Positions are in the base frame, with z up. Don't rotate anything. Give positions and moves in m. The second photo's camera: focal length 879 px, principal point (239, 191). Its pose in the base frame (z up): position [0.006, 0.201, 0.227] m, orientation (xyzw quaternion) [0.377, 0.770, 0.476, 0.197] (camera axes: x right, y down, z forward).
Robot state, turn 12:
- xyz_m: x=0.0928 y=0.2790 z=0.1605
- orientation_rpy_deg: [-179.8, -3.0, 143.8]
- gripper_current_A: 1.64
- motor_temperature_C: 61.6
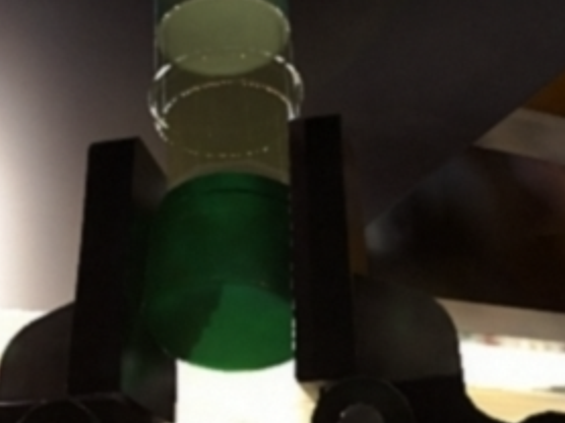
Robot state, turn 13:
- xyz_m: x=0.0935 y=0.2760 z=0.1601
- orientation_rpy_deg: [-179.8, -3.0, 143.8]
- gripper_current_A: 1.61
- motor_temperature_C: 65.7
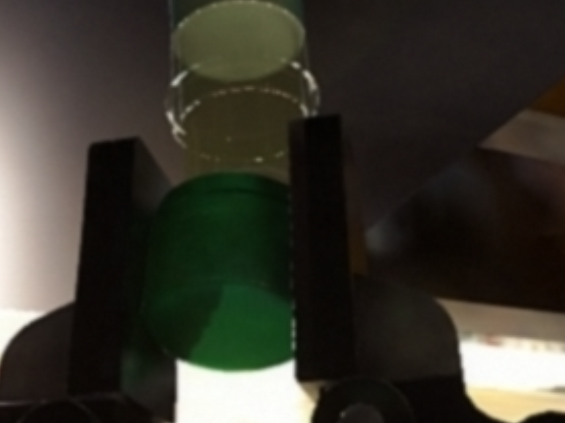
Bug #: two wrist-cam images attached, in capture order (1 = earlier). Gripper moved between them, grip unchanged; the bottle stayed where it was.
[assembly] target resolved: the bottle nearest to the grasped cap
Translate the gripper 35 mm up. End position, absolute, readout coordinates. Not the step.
x=0.0935 y=0.2760 z=0.1951
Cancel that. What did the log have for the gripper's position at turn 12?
x=0.0928 y=0.2790 z=0.1605
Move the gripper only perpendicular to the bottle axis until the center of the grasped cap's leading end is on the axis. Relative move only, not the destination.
x=0.0025 y=0.0051 z=0.0000
